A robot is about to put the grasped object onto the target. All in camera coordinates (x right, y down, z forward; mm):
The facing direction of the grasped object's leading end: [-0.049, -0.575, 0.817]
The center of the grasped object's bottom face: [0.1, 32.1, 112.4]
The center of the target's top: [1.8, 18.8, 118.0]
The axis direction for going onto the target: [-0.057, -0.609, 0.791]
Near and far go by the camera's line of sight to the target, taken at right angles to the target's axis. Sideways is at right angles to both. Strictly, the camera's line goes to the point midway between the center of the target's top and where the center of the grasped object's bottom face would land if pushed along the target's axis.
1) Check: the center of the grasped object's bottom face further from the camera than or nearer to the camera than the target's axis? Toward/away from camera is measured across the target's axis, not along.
Further

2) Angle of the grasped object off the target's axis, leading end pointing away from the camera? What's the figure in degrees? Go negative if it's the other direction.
+2.5

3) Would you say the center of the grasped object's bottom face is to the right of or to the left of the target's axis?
Left
